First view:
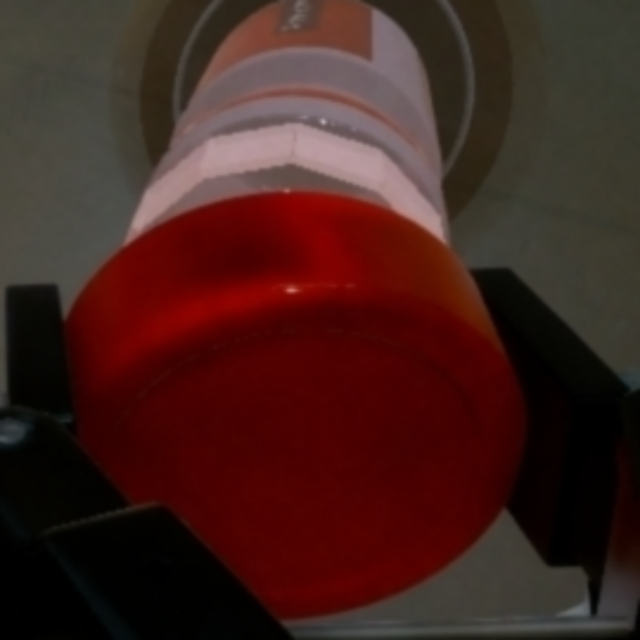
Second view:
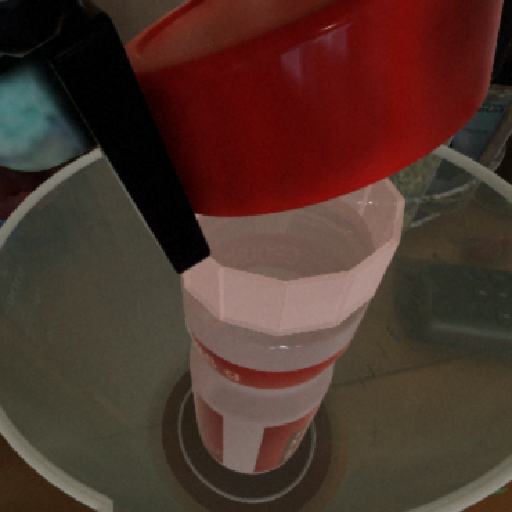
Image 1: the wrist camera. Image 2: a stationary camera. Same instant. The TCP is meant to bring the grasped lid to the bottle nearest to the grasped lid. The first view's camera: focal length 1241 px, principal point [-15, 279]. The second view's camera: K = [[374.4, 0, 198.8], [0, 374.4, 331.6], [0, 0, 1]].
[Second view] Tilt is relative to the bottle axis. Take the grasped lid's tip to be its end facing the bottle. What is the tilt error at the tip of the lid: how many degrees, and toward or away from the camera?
3° toward the camera
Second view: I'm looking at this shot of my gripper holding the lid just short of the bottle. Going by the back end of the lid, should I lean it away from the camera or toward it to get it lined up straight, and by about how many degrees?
Toward the camera, 3°
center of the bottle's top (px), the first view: [276, 320]
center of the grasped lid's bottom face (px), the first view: [266, 368]
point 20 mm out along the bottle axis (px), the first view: [267, 384]
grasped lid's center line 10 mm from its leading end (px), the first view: [278, 421]
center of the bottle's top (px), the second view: [283, 199]
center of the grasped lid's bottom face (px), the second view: [296, 121]
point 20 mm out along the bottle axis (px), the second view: [298, 96]
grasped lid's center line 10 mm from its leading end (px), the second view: [285, 57]
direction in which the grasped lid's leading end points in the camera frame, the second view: [0.36, 0.62, 0.70]
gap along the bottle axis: 15.8 mm
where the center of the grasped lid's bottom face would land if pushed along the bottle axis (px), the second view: [285, 198]
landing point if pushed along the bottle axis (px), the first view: [272, 319]
